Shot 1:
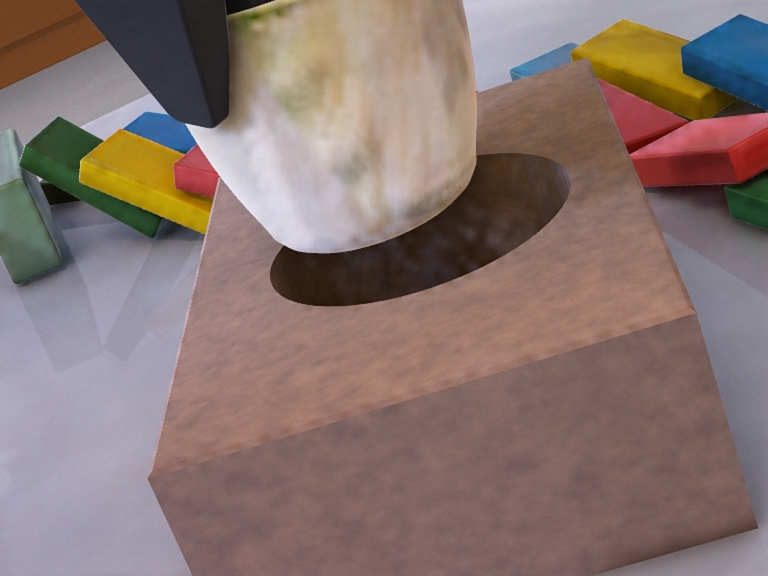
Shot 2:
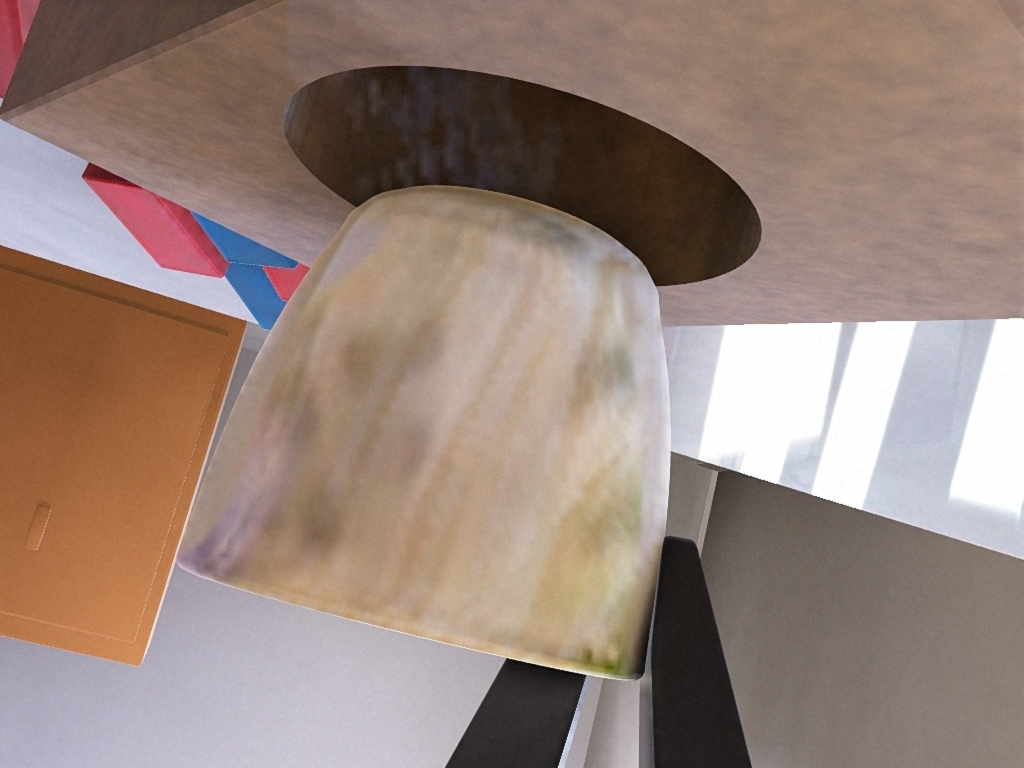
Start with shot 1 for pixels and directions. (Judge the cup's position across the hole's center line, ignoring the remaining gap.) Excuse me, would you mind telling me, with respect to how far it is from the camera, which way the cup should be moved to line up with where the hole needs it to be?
Nearer the camera
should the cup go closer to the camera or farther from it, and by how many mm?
closer to the camera, 9 mm
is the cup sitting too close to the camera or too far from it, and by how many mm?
too far from the camera, 9 mm
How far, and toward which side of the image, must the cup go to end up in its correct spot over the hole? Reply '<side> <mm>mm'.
right 6mm
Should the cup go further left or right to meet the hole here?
right
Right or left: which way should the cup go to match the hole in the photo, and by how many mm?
Right, 6 mm
